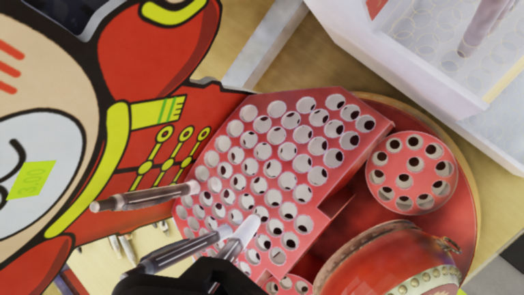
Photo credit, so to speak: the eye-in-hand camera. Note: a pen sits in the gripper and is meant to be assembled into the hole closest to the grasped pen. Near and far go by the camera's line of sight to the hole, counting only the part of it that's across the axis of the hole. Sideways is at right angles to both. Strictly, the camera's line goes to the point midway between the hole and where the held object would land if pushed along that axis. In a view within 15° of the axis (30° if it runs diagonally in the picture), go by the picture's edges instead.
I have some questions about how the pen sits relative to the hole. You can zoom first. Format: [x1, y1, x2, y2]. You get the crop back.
[200, 170, 300, 270]
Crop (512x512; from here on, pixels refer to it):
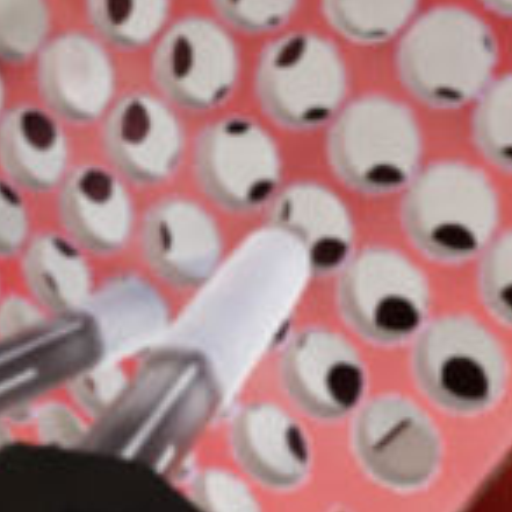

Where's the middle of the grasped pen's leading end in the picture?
(296, 234)

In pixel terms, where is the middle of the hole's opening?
(308, 228)

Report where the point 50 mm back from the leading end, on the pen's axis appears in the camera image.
(198, 364)

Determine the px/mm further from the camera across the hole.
6.1

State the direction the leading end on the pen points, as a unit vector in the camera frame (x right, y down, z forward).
[0.22, -0.10, 0.97]

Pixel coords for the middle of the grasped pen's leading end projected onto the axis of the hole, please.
(296, 235)

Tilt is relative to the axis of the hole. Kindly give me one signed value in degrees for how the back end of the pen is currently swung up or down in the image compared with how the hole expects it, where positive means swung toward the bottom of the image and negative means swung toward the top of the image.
+8°

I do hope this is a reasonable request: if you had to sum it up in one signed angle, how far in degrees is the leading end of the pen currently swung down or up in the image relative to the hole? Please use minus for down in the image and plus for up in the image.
+8°

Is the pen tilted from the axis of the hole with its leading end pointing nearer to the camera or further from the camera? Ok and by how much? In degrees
further, 7°

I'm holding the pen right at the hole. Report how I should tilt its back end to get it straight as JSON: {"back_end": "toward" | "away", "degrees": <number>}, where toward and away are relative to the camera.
{"back_end": "away", "degrees": 7}
